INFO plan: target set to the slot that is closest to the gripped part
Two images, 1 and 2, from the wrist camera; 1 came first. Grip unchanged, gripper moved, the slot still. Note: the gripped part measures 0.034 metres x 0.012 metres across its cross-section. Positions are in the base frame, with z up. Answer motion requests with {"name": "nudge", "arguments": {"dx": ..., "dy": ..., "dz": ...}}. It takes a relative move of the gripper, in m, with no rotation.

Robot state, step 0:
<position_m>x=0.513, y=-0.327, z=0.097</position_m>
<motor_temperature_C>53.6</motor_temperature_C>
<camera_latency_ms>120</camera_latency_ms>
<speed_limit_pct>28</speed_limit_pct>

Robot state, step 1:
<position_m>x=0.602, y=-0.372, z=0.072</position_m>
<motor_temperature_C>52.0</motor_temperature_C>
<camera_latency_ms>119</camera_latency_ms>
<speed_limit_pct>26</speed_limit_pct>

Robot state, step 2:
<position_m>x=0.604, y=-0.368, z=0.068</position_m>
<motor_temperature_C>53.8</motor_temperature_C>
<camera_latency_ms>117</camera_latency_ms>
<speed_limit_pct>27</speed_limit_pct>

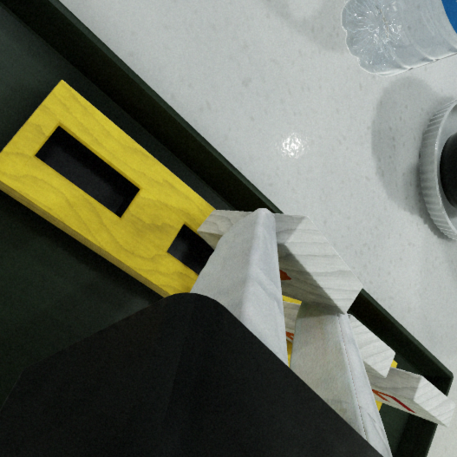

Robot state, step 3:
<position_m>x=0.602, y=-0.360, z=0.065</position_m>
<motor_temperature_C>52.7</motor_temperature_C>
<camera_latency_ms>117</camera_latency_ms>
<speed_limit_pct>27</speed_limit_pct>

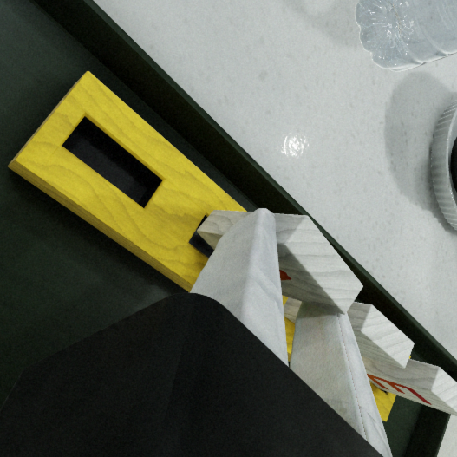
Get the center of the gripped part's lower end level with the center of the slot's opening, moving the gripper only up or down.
{"name": "nudge", "arguments": {"dx": 0.000, "dy": 0.000, "dz": -0.005}}
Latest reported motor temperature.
52.7 C
